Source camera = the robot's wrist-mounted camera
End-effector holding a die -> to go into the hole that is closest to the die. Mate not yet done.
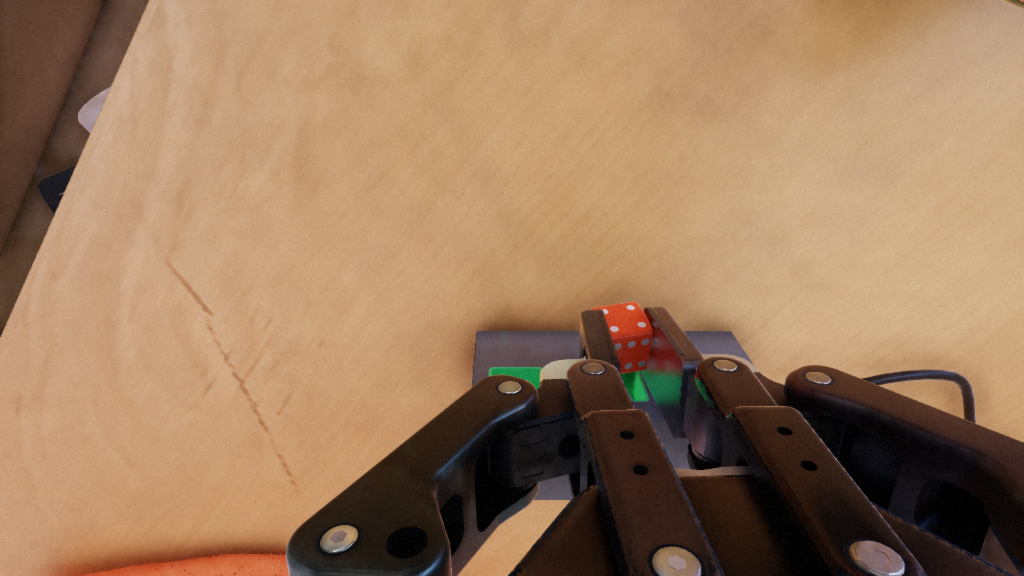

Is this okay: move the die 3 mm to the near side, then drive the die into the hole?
Not yet. Tilt the die's tail end 8.4° to the far side, pivoting on its leading end. Twist it 12.0° clockwise, as seen from its tail end. Then make that move, and push it straight in.
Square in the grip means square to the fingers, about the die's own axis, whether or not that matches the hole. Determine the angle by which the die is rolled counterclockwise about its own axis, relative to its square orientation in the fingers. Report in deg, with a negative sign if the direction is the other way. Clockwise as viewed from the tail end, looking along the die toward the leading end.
11.3
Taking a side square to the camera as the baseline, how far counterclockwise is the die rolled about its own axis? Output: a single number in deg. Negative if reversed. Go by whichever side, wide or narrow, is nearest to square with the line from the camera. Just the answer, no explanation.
25.8
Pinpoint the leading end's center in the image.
[617, 357]
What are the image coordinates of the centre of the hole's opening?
[615, 383]
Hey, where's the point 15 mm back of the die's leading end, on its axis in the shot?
[622, 318]
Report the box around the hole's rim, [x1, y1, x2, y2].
[585, 368, 647, 400]
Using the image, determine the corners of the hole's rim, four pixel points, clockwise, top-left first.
[585, 368], [636, 368], [647, 400], [592, 400]
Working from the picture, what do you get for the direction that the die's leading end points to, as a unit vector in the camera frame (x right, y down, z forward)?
[0.02, 0.82, 0.58]
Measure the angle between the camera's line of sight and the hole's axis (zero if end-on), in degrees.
54.4°
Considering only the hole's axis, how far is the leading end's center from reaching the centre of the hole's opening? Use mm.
7 mm
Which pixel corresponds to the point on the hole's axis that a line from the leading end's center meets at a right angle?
[617, 363]
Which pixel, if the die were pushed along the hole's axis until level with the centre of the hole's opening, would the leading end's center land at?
[615, 377]
